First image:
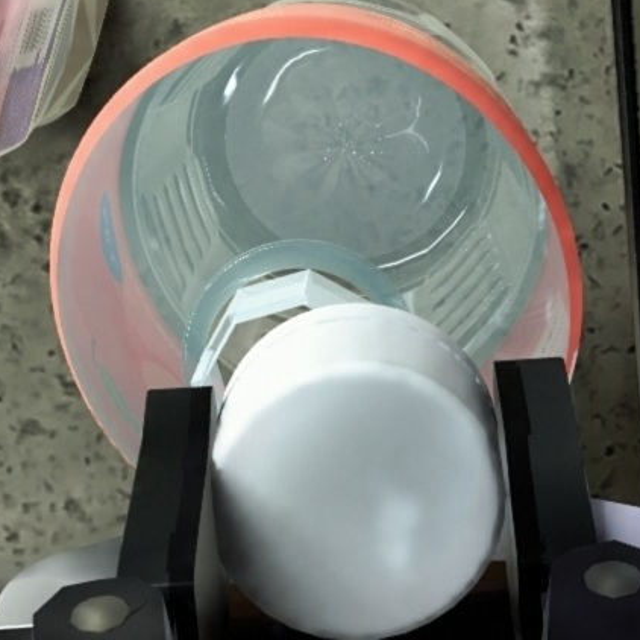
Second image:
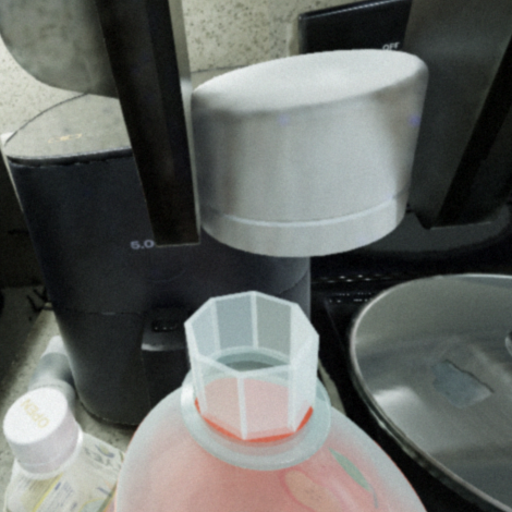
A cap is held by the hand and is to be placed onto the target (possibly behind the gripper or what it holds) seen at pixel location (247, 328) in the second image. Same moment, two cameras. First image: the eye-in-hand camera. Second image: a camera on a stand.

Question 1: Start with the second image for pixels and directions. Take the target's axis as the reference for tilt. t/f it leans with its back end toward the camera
true
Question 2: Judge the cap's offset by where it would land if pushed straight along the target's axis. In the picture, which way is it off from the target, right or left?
right
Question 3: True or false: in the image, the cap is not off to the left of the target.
True
